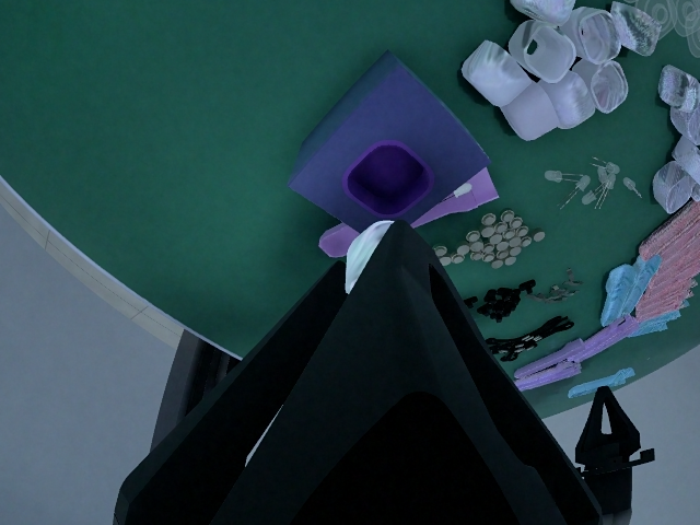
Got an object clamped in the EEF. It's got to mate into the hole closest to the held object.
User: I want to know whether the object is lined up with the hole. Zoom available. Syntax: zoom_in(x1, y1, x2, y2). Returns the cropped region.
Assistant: zoom_in(250, 100, 480, 330)
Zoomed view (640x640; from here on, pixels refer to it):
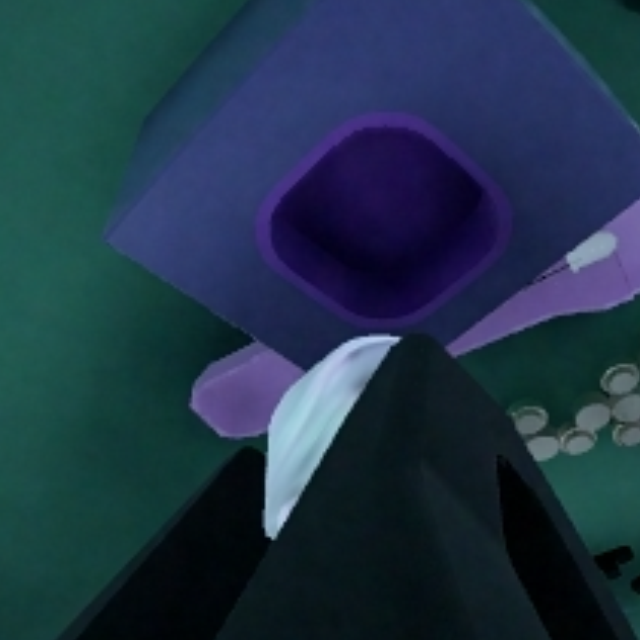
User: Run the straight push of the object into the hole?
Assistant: Not yet. Move the object 0.3 cm to the right and 1.0 cm toward the viewer. Then guide it straight in.
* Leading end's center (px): [374, 400]
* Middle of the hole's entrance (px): [385, 229]
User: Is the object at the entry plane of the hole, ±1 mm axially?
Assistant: No
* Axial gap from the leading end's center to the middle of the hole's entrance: 1.7 cm
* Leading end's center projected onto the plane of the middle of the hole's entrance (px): [365, 300]
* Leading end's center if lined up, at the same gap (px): [399, 323]
